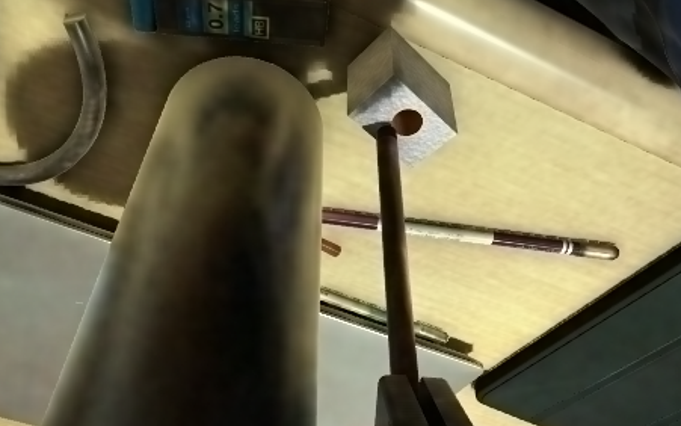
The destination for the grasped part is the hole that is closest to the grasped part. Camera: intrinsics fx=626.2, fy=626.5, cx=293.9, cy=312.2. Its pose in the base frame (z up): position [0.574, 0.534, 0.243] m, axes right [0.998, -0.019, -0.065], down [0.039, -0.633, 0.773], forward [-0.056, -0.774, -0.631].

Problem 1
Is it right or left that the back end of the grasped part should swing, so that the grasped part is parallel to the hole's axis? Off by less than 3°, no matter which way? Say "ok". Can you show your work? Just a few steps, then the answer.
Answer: Leading end at [386, 132]
50 mm back along its center line: [393, 230]
If it were straight, that would be at [390, 222]
The difference has a component of 2.5 px right
At about 3.06 px/mm, that's 2.5 / 3.06 = 0.8 mm
Its back end leans asin(0.8 / 50) = 1° that way, so its leading end points left
Answer: ok

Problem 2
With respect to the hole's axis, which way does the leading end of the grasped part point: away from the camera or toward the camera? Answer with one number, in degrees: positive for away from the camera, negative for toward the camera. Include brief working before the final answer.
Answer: Leading end at [386, 132]
50 mm back along its center line: [393, 230]
If it were straight, that would be at [390, 222]
The difference has a component of 8.7 px away from the camera
At about 2.22 px/mm, that's 8.7 / 2.22 = 3.9 mm
Its back end leans asin(3.9 / 50) = 4° that way, so its leading end points toward the camera
Answer: -4

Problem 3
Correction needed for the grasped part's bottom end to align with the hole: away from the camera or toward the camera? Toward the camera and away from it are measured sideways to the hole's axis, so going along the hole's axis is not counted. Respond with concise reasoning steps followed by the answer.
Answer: Leading end at [386, 132], hole at [407, 122]
Gap along the axis ≈ 2.0 mm
Pushed straight in, it lands at [385, 129]
Its miss has a component of 3.7 px away from the camera
Scale that way ≈ 2.26 px/mm
Offset = 3.7 / 2.26 = 1.6 mm
Answer: Toward

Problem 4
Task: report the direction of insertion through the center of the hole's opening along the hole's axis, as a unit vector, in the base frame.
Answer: [0.00, 0.00, -1.00]

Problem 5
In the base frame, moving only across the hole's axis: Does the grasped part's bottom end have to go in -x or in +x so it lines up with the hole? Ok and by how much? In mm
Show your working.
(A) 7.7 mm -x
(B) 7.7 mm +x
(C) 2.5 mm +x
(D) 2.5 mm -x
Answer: Move right ≈ 8.0 mm, along [0.99, 0.16, 0.00]
Move away from the camera ≈ -1.6 mm, along [0.16, -0.99, 0.00]
x: 8.0 × 0.99 + -1.6 × 0.16 = 7.7 mm
Answer: B

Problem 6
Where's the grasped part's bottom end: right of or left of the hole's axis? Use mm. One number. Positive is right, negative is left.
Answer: -8.0

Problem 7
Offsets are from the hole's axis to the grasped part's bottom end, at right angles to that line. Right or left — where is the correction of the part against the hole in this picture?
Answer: Right

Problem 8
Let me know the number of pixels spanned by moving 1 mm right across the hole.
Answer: 2.7

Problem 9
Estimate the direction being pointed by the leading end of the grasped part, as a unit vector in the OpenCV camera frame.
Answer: [0.04, -0.82, 0.57]

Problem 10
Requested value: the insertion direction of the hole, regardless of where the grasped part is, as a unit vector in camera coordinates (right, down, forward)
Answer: [0.07, -0.77, 0.63]
